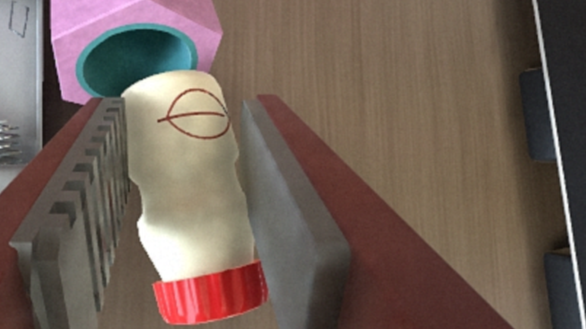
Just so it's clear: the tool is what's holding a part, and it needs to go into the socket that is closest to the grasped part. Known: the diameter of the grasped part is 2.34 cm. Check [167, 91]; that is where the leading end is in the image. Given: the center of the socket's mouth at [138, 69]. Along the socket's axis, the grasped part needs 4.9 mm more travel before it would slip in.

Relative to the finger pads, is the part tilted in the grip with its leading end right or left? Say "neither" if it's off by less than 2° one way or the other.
left
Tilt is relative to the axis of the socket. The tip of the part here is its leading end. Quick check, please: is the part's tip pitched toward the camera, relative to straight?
Yes
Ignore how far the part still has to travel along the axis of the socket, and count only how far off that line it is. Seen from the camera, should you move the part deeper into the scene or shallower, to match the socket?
Shallower
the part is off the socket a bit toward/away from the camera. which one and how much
away, 3.6 mm
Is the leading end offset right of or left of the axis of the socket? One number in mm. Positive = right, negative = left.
5.4
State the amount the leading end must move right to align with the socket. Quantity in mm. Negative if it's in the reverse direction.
-5.4
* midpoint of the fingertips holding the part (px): [183, 142]
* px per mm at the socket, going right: 4.5
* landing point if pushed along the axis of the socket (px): [163, 74]
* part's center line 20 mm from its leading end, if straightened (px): [185, 173]
